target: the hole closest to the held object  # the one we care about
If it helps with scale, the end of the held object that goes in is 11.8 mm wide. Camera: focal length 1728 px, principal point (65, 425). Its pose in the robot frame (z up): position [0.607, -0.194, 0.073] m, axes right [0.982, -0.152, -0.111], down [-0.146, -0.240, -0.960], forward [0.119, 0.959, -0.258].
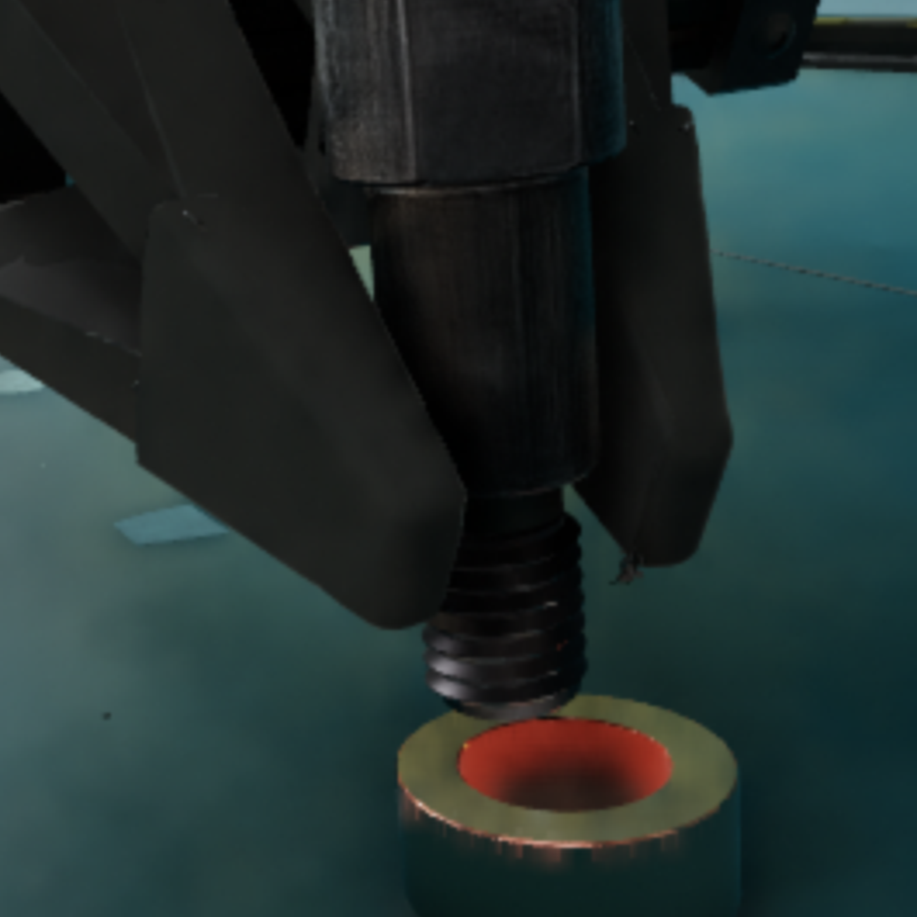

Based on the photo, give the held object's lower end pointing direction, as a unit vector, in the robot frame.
[0.01, 0.00, -1.00]

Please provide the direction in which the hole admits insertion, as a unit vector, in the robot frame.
[0.00, 0.00, -1.00]

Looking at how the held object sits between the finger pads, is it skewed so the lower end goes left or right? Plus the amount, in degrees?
right, 0.6°

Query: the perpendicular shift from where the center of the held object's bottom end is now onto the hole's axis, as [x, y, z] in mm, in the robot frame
[4.0, -1.1, 0.0]

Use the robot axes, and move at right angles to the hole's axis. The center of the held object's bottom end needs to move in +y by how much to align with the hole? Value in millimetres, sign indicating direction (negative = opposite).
-1.1

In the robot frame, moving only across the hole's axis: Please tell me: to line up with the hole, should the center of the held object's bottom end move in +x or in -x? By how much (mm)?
+x, 4.0 mm

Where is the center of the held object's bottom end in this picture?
(502, 692)

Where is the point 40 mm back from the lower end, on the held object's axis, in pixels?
(470, 161)

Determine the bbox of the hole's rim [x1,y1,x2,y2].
[458, 717, 668, 811]

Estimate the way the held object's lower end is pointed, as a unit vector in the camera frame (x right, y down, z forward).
[0.12, 0.96, 0.26]

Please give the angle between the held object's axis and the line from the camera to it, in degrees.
65.3°

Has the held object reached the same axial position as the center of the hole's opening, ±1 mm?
no

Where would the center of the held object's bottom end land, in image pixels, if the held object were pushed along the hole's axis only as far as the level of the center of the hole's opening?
(506, 764)

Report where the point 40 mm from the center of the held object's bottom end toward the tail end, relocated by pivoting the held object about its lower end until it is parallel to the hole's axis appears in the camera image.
(476, 160)
